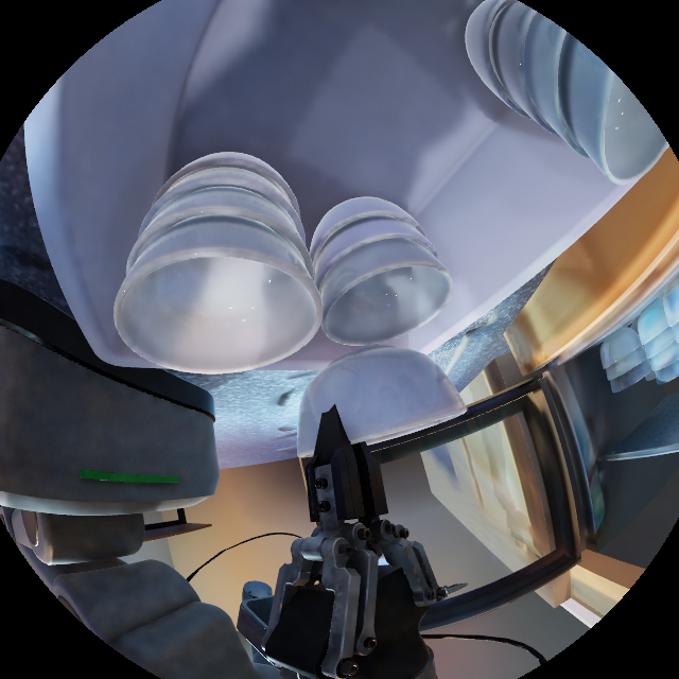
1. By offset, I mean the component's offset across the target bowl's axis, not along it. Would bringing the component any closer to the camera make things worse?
Yes

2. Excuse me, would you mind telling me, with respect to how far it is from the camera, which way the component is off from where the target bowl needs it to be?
Too near the camera

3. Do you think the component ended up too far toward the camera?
Yes

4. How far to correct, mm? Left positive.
-32 mm
